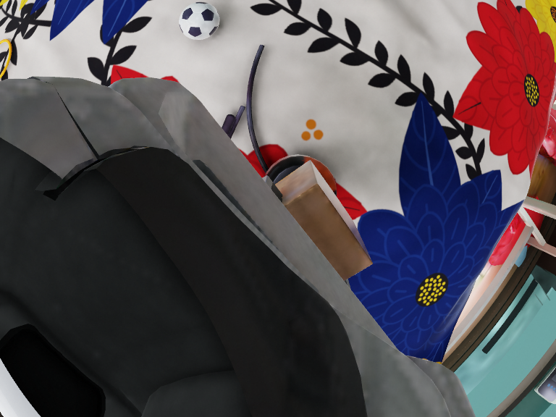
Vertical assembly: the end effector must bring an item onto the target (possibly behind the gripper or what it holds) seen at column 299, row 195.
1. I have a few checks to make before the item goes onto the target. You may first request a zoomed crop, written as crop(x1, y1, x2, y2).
crop(200, 100, 400, 300)
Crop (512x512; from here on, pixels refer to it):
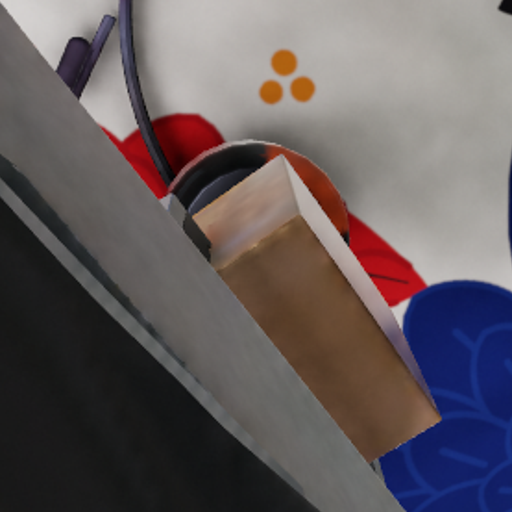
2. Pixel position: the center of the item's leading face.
[256, 293]
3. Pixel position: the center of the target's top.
[255, 244]
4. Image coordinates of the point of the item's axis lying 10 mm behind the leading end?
[257, 307]
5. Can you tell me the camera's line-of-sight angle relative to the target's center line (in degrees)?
13°
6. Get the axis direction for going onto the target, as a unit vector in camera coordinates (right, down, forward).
[-0.05, -0.24, 0.97]
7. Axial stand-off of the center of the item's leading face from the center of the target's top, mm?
Hard to tell when looking along the axis: about 2 to 25 mm. A look from the side would settle it.
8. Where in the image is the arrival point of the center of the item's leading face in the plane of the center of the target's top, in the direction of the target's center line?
[250, 279]
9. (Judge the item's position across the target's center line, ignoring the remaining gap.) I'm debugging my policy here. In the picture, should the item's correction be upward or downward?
Upward
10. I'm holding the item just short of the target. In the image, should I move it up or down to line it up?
up
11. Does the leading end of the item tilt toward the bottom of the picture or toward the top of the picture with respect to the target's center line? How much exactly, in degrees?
Up, 8°
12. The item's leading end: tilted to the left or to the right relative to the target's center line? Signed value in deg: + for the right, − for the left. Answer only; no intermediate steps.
+5
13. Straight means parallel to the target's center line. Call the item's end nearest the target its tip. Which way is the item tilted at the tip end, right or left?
Right
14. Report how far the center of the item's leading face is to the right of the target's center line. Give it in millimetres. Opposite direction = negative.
-1.5
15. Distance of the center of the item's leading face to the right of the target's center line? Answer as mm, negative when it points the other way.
-1.5
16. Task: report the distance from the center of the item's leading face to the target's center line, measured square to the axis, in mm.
11.2 mm
